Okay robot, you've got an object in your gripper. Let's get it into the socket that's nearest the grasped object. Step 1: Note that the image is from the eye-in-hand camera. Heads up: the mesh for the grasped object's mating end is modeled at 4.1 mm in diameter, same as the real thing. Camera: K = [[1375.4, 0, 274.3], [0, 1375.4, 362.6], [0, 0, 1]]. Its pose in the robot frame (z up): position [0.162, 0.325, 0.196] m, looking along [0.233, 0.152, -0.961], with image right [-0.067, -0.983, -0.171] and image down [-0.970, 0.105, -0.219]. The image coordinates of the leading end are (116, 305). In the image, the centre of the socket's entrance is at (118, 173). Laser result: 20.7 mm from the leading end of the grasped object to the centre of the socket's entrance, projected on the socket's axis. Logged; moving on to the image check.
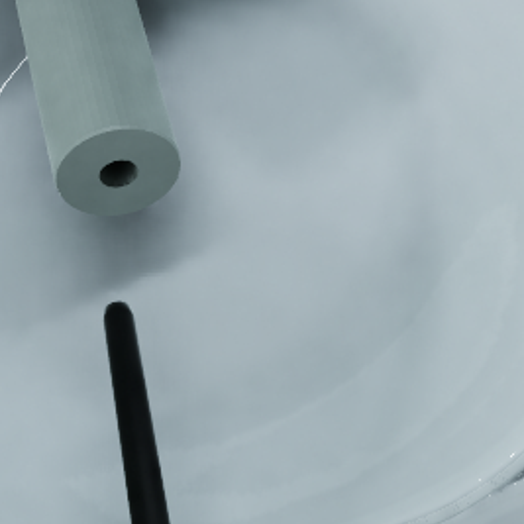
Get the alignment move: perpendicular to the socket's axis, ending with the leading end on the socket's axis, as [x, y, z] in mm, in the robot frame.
[0.7, -4.0, -1.1]
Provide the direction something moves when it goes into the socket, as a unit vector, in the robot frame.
[0.93, 0.24, -0.29]
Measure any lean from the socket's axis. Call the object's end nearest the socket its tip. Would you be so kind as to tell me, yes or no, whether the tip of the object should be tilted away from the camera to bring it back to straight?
Yes
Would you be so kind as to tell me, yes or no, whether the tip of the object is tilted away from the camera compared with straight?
No
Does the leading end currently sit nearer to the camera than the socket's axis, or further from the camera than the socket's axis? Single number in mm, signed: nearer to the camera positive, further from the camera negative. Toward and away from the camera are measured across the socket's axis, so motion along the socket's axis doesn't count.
0
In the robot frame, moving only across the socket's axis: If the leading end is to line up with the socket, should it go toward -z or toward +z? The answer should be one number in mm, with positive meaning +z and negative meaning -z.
-1
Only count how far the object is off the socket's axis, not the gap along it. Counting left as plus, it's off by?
4 mm
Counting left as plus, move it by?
-4 mm
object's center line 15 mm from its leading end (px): (133, 411)
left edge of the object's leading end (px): (102, 307)
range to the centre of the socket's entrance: 18.2 cm
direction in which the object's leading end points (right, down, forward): [-0.19, -0.85, 0.50]
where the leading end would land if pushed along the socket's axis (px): (87, 179)
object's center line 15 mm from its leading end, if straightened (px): (140, 407)
